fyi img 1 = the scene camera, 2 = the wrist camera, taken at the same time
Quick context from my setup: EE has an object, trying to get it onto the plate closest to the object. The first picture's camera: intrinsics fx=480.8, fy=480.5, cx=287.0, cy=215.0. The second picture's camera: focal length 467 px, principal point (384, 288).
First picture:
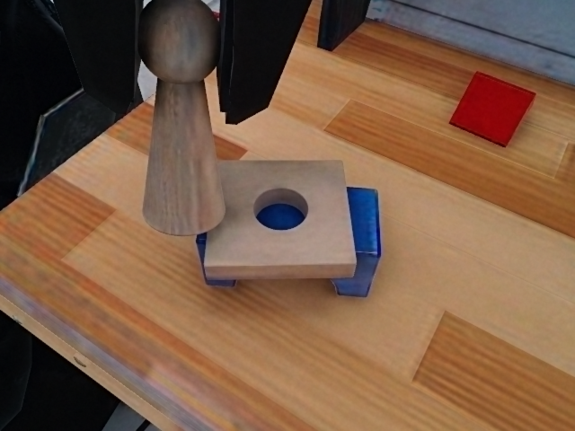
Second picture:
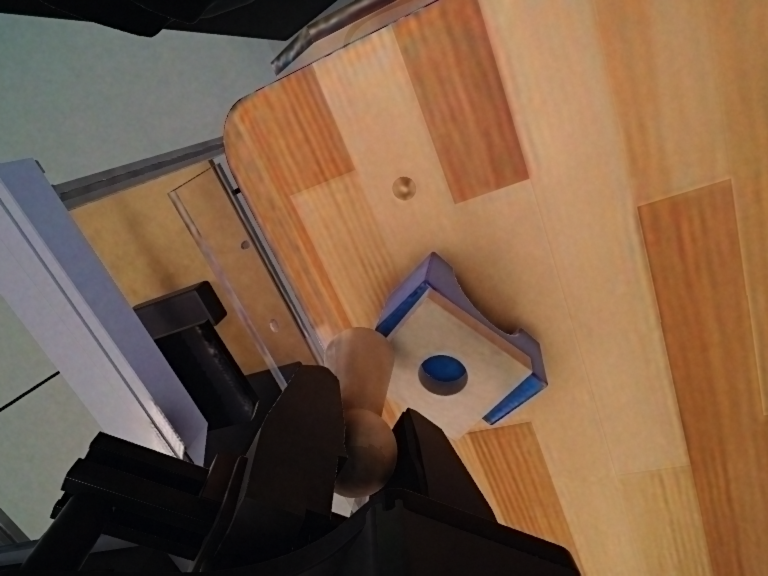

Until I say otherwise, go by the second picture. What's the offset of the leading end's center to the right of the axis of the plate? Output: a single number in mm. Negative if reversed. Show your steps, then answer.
Leading end at (359, 358), plate at (442, 375)
Gap along the axis ≈ 8.0 mm
Pushed straight on, it lands at (364, 345)
Its miss has a component of 82.4 px to the left
Scale that way ≈ 2.82 px/mm
Offset = 82.4 / 2.82 = 29.2 mm
So: -29.2

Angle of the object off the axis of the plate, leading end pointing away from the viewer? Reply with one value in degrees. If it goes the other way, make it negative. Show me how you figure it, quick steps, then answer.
If it were straight, the object would be seen about 37° from end-on
It's seen about 26° from end-on
Its tail end leans 37 - 26 = 11° toward the viewer, so its leading end points away from the viewer
So: 11

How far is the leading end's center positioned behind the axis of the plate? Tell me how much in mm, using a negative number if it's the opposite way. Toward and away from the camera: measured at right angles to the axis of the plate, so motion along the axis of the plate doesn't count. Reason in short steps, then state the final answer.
The second picture: leading end at (359, 358), plate at (442, 375)
The first picture: leading end at (184, 211), plate at (279, 207)
Let g be the gap along the axis, d the offset away from the second picture's camera, and s the offset to the right in the second picture
s ≈ -29.2 mm
In the second picture it looks -1.5 mm out along the axis: 0.59 g + 0.8 d + 0.12 s = -1.5
In the first picture it looks -1.5 mm out along the axis: 0.63 g - 0.71 d + 0.32 s = -1.5
Solving: g = 8.3 mm, d = -3.6 mm
So: -3.6
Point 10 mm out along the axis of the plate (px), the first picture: (279, 186)
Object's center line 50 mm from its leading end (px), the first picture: (179, 40)
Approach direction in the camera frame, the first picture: [-0.02, 0.62, 0.78]
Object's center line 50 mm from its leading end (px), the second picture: (355, 451)
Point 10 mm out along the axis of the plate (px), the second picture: (439, 393)
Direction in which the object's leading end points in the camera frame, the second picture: [-0.03, -0.30, 0.95]
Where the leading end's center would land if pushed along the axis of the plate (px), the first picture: (188, 227)

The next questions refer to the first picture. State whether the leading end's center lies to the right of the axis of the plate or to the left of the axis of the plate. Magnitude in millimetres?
Left, 29.1 mm

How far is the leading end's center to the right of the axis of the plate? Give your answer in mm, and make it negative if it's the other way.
-29.1
